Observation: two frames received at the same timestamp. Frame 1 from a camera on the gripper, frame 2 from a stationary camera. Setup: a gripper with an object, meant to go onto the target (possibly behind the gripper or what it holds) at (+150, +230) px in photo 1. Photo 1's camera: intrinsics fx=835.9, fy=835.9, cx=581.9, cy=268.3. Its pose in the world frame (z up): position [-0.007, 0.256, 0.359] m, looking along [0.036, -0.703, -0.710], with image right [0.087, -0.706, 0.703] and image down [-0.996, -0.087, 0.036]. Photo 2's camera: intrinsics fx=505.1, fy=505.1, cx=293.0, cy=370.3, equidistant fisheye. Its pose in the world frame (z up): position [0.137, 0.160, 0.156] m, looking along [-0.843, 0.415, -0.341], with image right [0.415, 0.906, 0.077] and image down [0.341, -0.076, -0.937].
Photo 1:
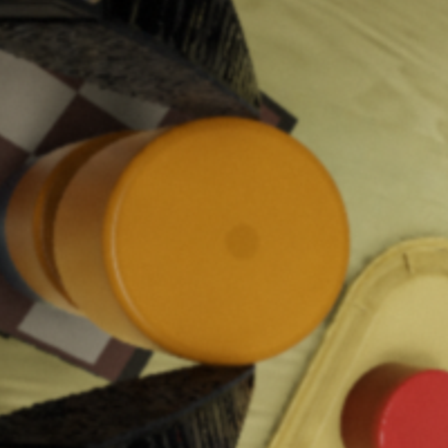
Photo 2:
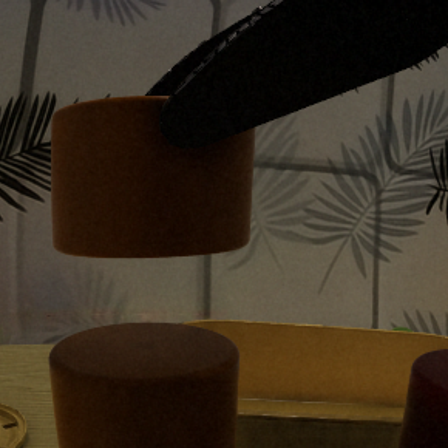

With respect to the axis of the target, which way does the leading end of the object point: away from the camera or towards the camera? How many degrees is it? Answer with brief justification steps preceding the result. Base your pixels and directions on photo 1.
If it were straight, the object would be seen about 19° from end-on
It's seen about 20° from end-on
Its back end leans 20 - 19 = 1° away from the camera, so its leading end points towards the camera
=> Towards, 1°

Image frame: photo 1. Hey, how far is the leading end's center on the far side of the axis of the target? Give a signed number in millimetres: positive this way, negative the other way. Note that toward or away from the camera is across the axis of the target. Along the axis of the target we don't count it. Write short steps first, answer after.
Photo 1: leading end at (176, 240), target at (150, 230)
Photo 2: leading end at (151, 244), target at (143, 345)
Let g be the gap along the axis, d the offset away from photo 1's camera, and s the offset downward in photo 1
s ≈ 2.7 mm
In photo 1 it looks 5.7 mm out along the axis: 0.3 g + 0.95 d - 0.02 s = 5.7
In photo 2 it looks 27.5 mm out along the axis: 0.95 g - 0.07 d + 0.29 s = 27.5
Solving: g = 27.9 mm, d = -2.8 mm
=> -2.8
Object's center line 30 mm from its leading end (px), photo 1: (228, 242)
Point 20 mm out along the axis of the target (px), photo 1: (176, 230)
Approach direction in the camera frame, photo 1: [-0.70, -0.04, 0.71]
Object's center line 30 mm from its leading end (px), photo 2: (153, 135)
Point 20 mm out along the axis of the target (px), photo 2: (143, 274)
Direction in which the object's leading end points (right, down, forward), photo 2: [-0.06, 0.93, 0.36]
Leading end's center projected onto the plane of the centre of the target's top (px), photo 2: (150, 342)
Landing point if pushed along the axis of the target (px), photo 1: (139, 239)
